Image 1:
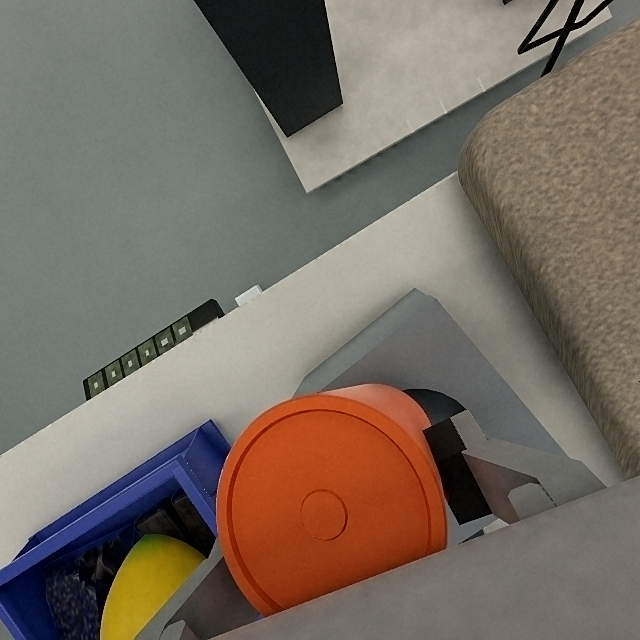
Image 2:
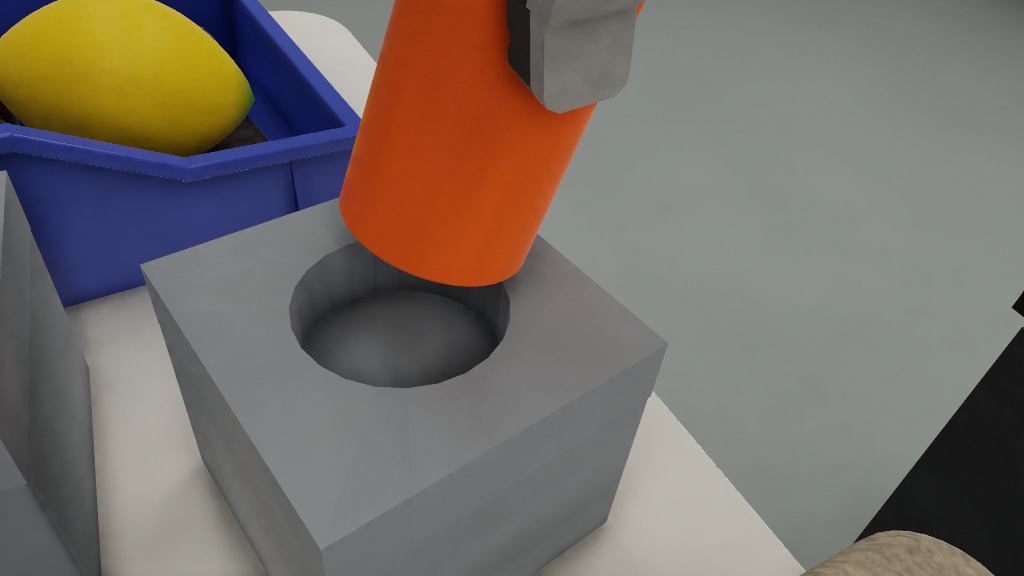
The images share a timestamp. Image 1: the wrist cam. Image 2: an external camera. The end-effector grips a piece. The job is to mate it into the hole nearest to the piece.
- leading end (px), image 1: [374, 443]
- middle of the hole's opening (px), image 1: [418, 447]
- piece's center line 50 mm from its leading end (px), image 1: [353, 472]
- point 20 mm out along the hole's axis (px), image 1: [424, 471]
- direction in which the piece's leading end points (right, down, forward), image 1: [0.25, 0.13, 0.96]
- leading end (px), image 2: [434, 226]
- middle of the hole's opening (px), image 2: [402, 303]
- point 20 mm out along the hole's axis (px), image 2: [401, 239]
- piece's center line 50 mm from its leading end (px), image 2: [503, 39]
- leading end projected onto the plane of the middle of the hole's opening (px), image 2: [433, 255]
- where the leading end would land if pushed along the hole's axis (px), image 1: [374, 433]
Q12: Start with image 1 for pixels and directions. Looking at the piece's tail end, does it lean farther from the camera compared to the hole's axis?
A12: no
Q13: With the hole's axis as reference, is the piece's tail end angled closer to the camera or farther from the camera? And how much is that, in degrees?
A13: closer, 16°
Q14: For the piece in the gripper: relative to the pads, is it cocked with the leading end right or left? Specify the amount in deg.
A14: 0°
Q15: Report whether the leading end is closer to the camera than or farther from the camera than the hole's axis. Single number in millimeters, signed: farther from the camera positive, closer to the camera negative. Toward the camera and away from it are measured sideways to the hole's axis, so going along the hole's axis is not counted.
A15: -8.1
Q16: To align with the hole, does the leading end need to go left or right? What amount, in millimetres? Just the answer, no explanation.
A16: right, 17.9 mm
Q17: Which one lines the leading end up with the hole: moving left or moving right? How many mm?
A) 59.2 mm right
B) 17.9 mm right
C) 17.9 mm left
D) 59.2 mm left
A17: B
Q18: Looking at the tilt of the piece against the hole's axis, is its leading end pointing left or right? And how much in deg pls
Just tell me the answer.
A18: right, 5°
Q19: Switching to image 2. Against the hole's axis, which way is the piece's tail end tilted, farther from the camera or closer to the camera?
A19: farther
